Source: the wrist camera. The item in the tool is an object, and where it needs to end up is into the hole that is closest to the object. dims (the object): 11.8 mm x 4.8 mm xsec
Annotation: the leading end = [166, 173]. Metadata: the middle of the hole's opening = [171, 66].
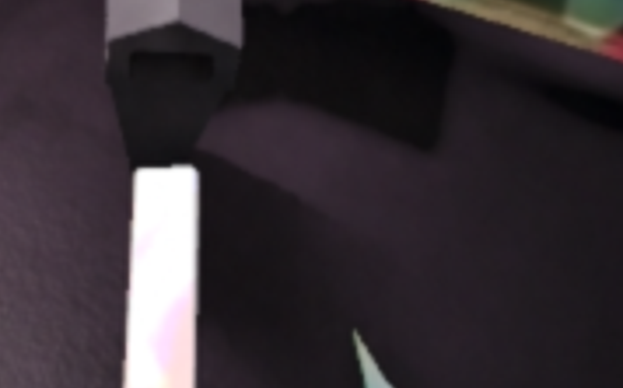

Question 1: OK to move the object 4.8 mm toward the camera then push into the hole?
No. Swing the object's tail end 9.1° away from the camera, pivoting on its leading end. Turn it 8.6° clockwise, as seen from its tail end. Then make that move, and guide it straight in.

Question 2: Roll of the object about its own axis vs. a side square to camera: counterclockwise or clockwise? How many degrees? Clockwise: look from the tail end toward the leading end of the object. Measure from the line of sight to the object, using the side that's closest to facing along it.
4.7° counterclockwise

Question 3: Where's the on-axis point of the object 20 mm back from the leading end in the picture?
[164, 259]

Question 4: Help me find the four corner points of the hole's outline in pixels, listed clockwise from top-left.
[129, 49], [216, 54], [210, 82], [126, 78]

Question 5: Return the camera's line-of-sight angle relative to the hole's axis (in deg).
55.1

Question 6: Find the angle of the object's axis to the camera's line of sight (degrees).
50.8

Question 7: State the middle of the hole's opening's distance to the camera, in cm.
25.1 cm

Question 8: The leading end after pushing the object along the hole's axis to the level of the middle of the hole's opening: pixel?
[168, 80]

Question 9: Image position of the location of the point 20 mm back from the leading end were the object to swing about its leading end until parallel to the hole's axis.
[164, 267]
